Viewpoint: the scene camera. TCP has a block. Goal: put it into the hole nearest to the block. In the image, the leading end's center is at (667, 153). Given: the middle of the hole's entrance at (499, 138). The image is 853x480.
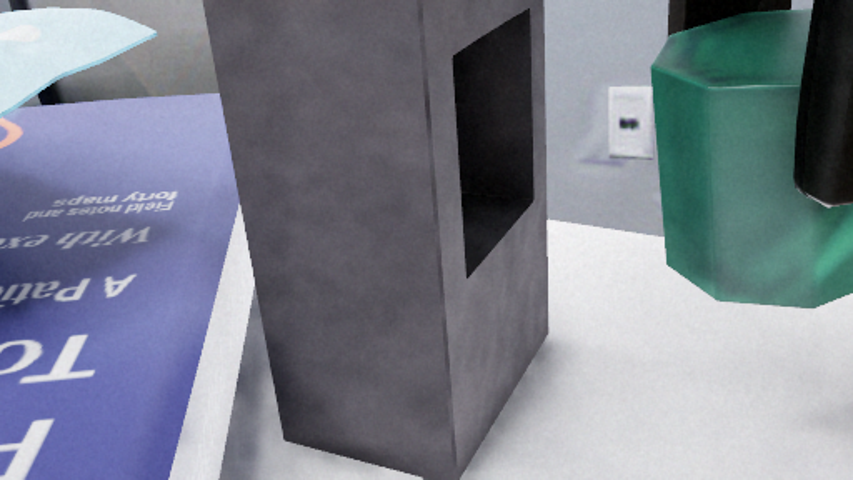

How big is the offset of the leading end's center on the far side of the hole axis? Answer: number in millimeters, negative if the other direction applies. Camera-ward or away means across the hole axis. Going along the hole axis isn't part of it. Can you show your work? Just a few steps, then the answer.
Leading end at (667, 153), hole at (499, 138)
Gap along the axis ≈ 32.2 mm
Pushed straight in, it lands at (504, 140)
Its miss has a component of 5.6 px away from the camera
Scale that way ≈ 1.73 px/mm
Offset = 5.6 / 1.73 = 3.2 mm
So: 3.2
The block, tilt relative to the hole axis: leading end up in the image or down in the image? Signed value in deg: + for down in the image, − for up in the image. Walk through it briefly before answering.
Leading end at (667, 153)
20 mm back along its center line: (783, 153)
If it were straight, that would be at (782, 162)
The difference has a component of 9.1 px up in the image
At about 5.74 px/mm, that's 9.1 / 5.74 = 1.6 mm
Its rear end leans asin(1.6 / 20) = 5° that way, so its leading end points down in the image
So: 5
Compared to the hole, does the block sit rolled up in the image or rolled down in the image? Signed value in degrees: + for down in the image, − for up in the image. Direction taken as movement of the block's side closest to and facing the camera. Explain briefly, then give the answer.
Across its leading end, its midline runs from (659, 48) to (674, 246)
Matched to the hole, that would run from (662, 45) to (671, 251)
So it's rolled about 6° down in the image
So: 6
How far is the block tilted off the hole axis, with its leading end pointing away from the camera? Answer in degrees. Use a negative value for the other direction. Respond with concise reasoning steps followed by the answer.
If it were straight, the block would be seen about 81° from end-on
It's seen about 78° from end-on
Its rear end leans 81 - 78 = 3° towards the camera, so its leading end points away from the camera
So: 3
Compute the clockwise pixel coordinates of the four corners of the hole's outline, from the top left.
(451, 55), (530, 6), (534, 200), (466, 281)
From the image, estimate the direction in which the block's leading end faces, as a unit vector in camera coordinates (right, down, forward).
[-0.88, -0.05, 0.47]
